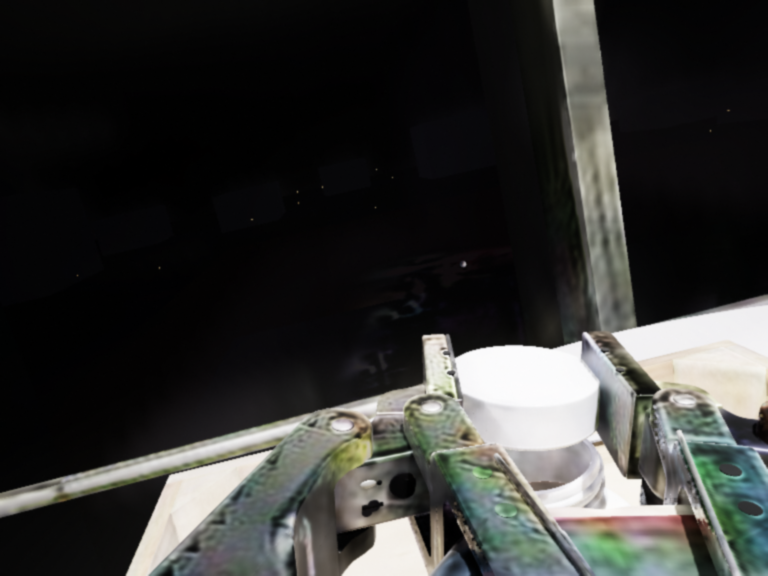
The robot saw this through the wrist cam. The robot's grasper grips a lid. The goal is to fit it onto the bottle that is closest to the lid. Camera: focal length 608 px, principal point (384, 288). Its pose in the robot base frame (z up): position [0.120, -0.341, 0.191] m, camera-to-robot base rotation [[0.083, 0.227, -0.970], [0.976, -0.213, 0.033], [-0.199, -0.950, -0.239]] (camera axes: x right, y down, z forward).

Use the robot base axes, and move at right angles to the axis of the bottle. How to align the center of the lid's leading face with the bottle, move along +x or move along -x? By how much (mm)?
-x, 3 mm
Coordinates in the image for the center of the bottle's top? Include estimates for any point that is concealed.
(531, 457)
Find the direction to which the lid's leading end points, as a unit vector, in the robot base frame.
[-0.03, -0.16, -0.99]
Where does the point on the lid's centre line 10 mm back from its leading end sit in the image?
(520, 377)
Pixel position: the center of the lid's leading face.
(520, 412)
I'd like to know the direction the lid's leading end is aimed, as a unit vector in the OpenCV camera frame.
[0.04, 0.97, 0.26]
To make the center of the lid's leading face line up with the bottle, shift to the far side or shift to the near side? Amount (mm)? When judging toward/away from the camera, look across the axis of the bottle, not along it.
Far side, 3 mm
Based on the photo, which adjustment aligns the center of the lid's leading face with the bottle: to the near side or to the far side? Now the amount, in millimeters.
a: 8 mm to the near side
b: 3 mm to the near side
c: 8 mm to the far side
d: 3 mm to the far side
d
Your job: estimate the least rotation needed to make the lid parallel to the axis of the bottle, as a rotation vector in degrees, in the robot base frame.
[9, -2, 0]
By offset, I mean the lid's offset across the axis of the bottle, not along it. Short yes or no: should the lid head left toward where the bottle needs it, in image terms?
No
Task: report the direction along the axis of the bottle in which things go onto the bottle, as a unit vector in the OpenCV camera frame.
[0.20, 0.95, 0.24]
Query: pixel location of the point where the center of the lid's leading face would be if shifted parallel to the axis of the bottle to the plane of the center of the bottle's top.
(528, 463)
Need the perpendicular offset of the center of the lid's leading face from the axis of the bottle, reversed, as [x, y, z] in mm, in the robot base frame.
[-2.8, 2.0, 0.0]
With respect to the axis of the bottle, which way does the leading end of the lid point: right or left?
Left
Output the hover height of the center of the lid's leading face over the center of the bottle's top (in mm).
15 mm
